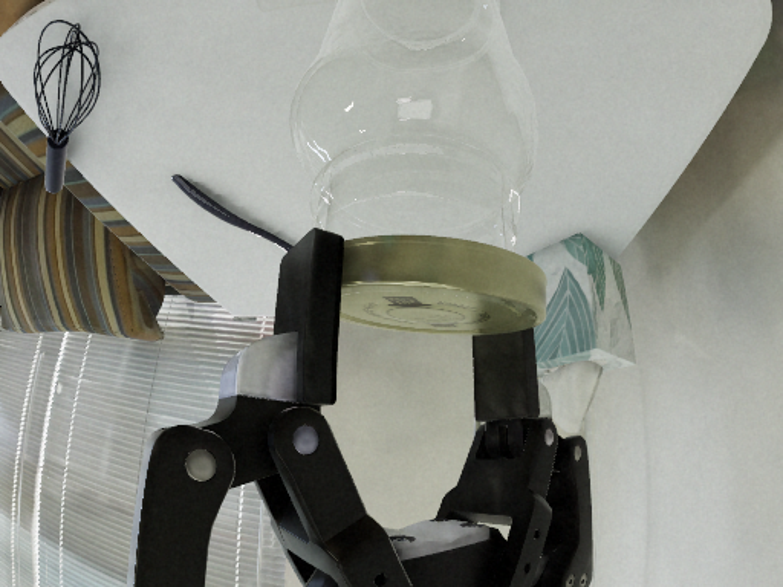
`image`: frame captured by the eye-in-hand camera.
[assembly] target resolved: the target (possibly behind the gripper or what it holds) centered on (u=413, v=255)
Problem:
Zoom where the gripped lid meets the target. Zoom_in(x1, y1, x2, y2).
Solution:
zoom_in(250, 50, 640, 440)
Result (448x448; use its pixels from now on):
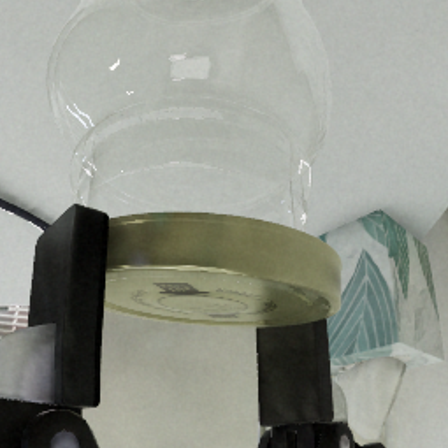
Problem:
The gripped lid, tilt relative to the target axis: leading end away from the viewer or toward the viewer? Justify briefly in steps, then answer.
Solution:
If it were straight, the gripped lid would be seen about 64° from end-on
It's seen about 74° from end-on
Its tail end leans 74 - 64 = 10° away from the viewer, so its leading end points toward the viewer
=> Toward
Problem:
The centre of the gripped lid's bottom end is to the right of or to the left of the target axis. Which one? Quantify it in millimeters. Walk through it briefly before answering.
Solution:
Leading end at (204, 263), target at (188, 235)
Gap along the axis ≈ 7.5 mm
Pushed straight on, it lands at (204, 236)
Its miss has a component of 15.9 px to the right
Scale that way ≈ 4.01 px/mm
Offset = 15.9 / 4.01 = 4.0 mm
=> 4.0 mm right
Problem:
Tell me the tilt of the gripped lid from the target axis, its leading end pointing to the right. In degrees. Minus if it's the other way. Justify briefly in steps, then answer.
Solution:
Leading end at (204, 263)
10 mm back along its center line: (201, 303)
If it were straight, that would be at (203, 301)
The difference has a component of 2.0 px to the left
At about 4.24 px/mm, that's 2.0 / 4.24 = 0.5 mm
Its tail end leans asin(0.5 / 10) = 3° that way, so its leading end points to the right
=> +3
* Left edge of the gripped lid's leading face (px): (72, 254)
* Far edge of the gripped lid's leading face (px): (202, 292)
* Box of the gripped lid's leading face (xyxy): [68, 210, 341, 293]
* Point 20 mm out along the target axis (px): (186, 311)
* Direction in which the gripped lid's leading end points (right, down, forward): [0.09, -0.97, 0.23]
